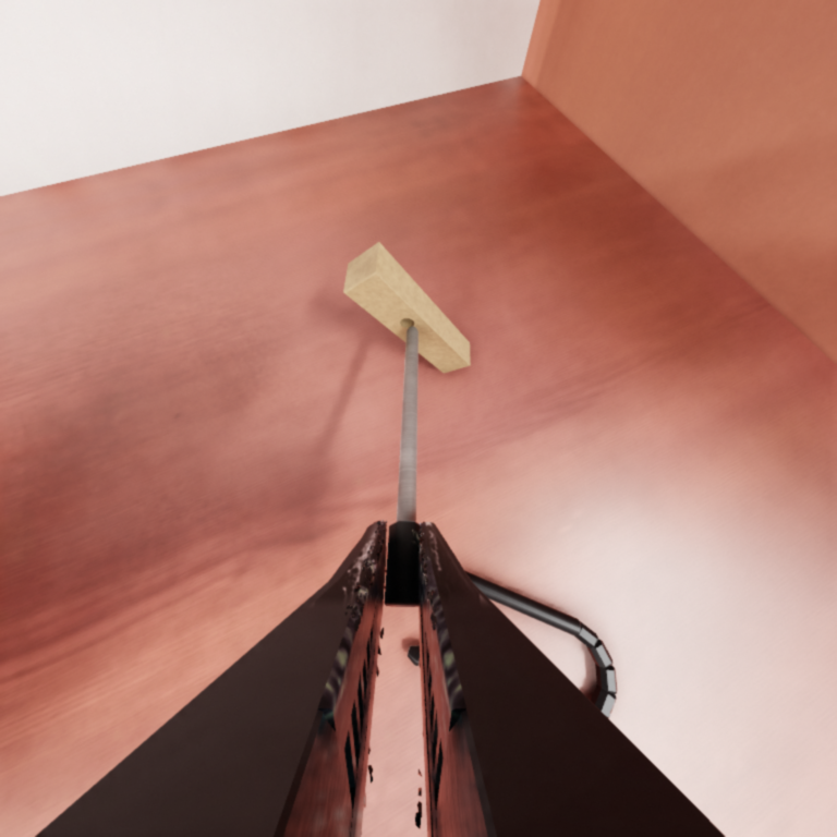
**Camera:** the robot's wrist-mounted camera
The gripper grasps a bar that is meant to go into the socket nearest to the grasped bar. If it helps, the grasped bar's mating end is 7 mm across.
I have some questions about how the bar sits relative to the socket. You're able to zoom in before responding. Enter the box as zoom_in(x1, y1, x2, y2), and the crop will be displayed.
zoom_in(350, 290, 460, 400)
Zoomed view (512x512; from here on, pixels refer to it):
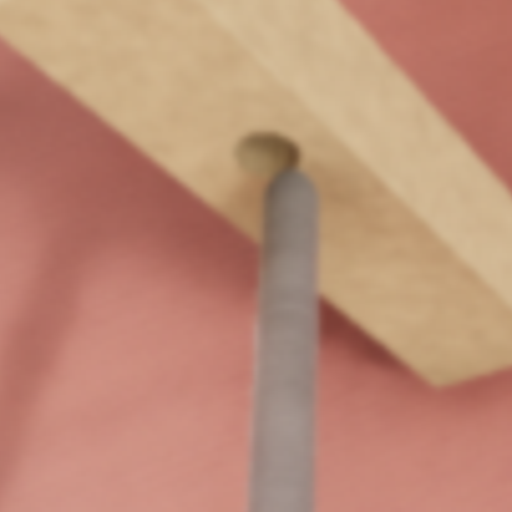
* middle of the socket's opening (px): (267,155)
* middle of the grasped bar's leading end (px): (291,184)
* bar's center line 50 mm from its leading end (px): (281,488)
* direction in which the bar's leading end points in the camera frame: [0.01, -0.81, 0.59]
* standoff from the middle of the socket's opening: 3.0 mm
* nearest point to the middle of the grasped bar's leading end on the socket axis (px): (265,175)
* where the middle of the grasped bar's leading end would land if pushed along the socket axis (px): (292,164)
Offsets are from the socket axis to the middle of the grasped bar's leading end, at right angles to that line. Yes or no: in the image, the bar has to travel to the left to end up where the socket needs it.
Yes
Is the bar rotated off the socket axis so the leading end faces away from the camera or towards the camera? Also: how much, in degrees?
away, 17°
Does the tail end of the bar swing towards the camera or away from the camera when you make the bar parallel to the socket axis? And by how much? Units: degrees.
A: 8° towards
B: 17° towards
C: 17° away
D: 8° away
C
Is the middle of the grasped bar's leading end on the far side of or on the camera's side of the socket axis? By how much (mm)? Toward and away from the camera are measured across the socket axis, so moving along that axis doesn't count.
far side, 1.4 mm
